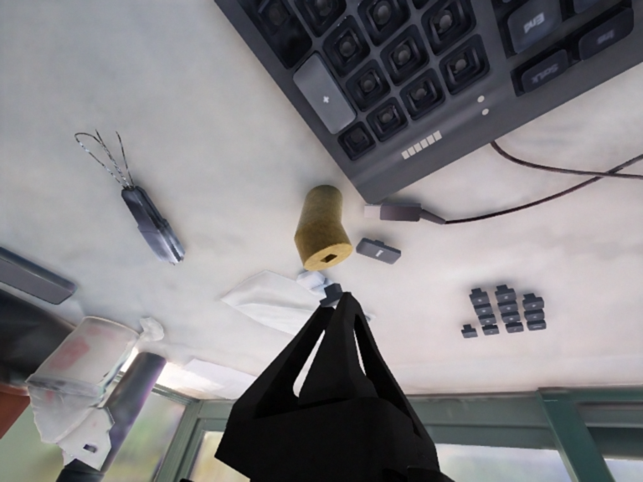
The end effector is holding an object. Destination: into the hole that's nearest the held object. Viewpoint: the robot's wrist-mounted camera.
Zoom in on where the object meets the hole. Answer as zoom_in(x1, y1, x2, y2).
zoom_in(280, 230, 380, 330)
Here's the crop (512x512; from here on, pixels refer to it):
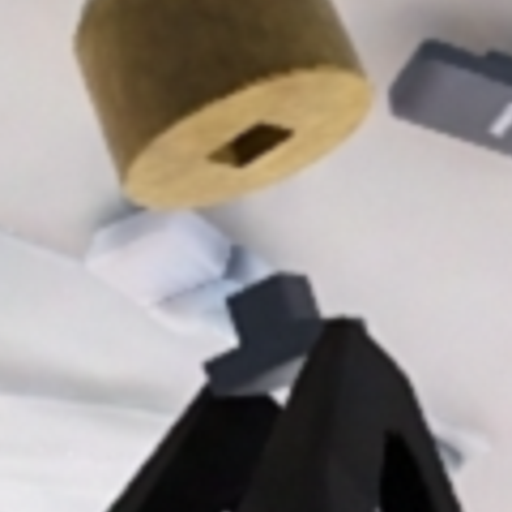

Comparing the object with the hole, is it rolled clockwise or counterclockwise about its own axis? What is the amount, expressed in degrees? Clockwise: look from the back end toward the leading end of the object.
Can't tell exactly from this view: probably between 17° clockwise and 13° counterclockwise. A closer look or another angle would help.

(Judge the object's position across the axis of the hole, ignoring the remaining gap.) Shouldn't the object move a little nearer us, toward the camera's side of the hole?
Yes

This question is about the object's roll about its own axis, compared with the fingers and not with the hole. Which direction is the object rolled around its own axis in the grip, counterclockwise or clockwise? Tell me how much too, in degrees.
Hard to tell from this view: somewhere between 12° clockwise and 18° counterclockwise. I'd look again from closer, or from another side.

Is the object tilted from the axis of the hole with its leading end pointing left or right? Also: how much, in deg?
3° right

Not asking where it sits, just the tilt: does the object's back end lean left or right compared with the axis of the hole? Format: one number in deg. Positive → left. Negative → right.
3

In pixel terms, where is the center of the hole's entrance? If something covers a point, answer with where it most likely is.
(250, 145)

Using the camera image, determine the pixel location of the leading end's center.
(265, 286)

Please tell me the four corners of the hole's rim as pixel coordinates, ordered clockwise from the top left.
(202, 159), (260, 121), (298, 132), (241, 168)

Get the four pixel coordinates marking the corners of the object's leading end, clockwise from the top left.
(221, 298), (276, 272), (309, 274), (256, 299)

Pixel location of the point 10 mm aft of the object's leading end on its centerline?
(291, 362)

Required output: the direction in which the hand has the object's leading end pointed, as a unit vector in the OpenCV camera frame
[-0.31, -0.87, 0.38]

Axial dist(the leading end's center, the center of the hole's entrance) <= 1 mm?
No

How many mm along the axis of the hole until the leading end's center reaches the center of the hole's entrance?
16 mm

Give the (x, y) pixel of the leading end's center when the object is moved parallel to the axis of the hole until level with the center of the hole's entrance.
(222, 177)
